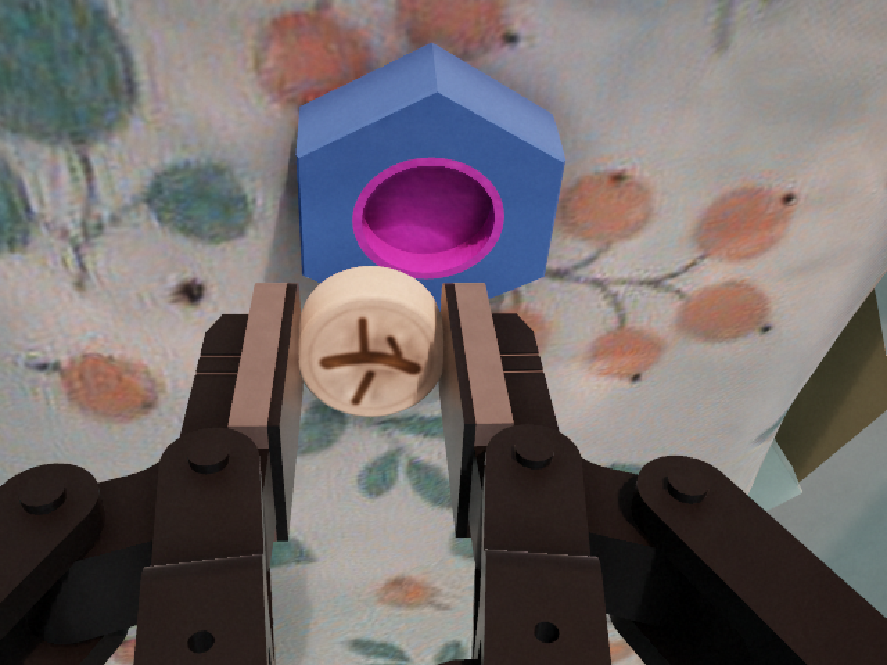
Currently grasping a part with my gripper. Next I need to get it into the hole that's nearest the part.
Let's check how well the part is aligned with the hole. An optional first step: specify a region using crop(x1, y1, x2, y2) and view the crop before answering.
crop(210, 70, 590, 450)
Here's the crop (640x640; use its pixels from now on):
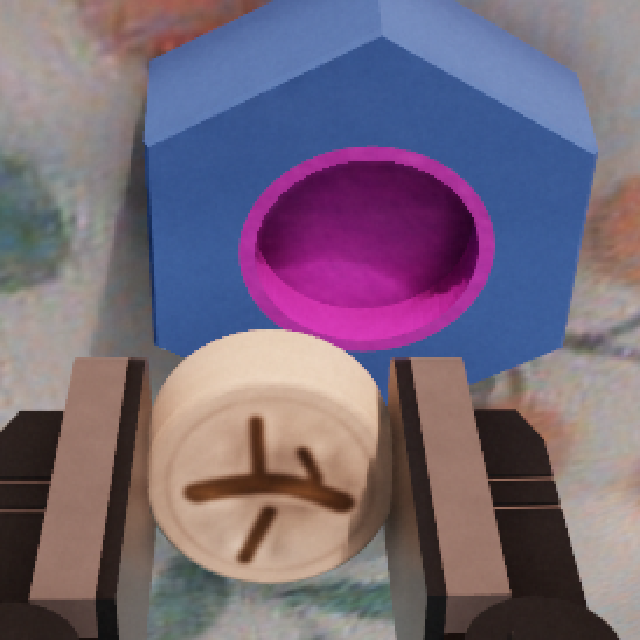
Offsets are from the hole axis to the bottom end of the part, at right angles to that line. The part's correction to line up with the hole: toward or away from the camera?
Away
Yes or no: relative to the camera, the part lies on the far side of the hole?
No
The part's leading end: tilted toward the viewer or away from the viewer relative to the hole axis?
away
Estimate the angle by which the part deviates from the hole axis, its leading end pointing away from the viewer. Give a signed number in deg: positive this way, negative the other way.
12
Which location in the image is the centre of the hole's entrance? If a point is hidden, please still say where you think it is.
[367, 254]
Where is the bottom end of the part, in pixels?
[270, 431]
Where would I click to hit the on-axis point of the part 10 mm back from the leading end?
[270, 486]
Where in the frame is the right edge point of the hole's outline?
[478, 249]
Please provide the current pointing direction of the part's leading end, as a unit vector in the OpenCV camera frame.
[-0.07, -0.54, 0.84]
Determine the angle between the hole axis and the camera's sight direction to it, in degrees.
38
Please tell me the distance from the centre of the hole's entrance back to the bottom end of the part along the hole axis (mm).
31.5
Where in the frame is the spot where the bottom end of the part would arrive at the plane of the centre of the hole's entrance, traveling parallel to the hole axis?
[267, 244]
